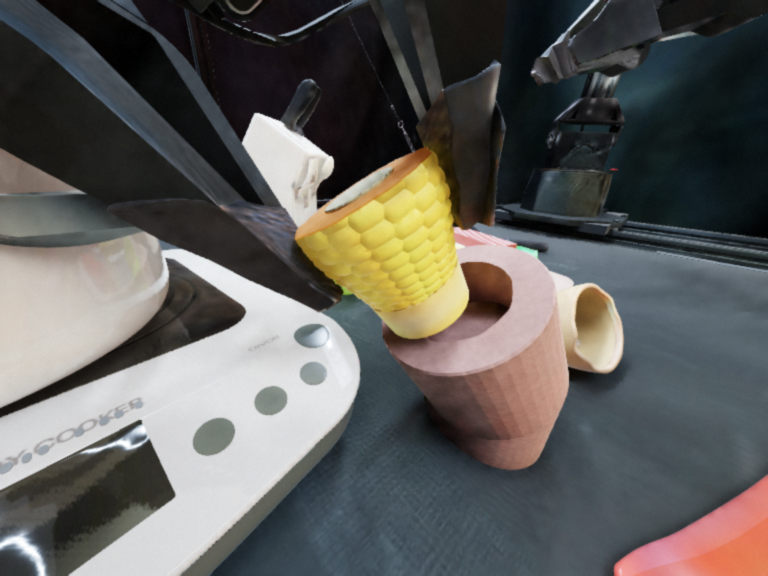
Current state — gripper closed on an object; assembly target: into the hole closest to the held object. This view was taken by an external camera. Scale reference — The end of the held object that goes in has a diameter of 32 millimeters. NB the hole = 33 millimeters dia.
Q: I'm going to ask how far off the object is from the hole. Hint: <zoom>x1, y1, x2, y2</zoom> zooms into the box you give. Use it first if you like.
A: <zoom>280, 170, 550, 440</zoom>
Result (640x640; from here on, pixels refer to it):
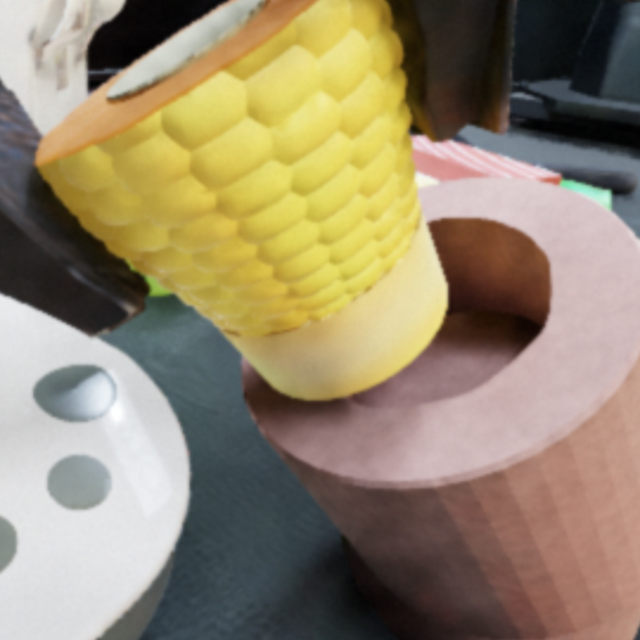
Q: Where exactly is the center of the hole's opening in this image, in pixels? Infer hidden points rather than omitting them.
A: [415, 302]
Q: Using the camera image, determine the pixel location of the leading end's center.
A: [350, 323]
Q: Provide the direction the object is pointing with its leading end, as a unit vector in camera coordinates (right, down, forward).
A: [0.50, 0.74, 0.46]
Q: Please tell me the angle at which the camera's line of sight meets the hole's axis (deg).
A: 48
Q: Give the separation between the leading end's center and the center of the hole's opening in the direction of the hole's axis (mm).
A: 2
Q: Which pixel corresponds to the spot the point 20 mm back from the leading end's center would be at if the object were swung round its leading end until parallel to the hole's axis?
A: [283, 206]
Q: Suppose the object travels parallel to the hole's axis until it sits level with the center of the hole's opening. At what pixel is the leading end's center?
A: [356, 335]
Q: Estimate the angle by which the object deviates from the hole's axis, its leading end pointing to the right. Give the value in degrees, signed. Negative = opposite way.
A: 1
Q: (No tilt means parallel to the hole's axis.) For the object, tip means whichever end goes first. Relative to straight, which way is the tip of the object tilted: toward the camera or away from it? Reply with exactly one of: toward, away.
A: toward
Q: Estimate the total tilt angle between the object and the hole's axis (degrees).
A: 6
